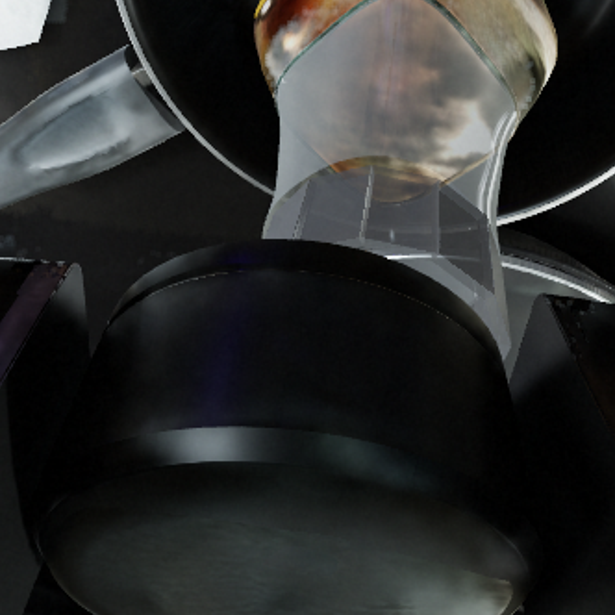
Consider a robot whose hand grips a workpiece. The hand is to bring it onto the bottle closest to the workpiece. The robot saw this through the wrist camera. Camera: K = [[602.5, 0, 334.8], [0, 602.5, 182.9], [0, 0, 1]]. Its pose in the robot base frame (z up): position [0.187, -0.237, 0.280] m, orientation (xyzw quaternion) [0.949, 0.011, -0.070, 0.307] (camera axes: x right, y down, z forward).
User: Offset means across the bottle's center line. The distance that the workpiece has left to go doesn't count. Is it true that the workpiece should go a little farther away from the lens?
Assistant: Yes
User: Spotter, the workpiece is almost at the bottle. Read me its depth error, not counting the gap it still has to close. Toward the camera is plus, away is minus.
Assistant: +9.8 mm
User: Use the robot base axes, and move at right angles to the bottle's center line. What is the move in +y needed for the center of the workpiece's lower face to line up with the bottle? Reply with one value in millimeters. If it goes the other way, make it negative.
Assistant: -10.5
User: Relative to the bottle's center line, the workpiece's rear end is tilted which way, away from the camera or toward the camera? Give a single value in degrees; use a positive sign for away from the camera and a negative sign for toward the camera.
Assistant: -1
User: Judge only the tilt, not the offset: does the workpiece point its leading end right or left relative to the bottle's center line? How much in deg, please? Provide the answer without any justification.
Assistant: left, 6 degrees
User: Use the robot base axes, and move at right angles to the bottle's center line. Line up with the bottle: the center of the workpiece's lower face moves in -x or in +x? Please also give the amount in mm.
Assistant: +x, 5.4 mm
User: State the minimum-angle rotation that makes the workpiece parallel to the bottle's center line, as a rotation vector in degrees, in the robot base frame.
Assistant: [0, -6, 0]
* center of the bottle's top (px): (371, 340)
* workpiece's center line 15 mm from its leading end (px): (295, 528)
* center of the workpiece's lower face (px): (307, 373)
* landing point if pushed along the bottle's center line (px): (327, 278)
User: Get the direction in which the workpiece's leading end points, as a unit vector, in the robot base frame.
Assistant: [-0.11, 0.00, -0.99]
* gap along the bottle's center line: 13.8 mm
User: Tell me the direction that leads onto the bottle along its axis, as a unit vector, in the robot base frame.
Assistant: [0.00, 0.00, -1.00]
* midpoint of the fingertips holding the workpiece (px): (306, 358)
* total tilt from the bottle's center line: 6 degrees
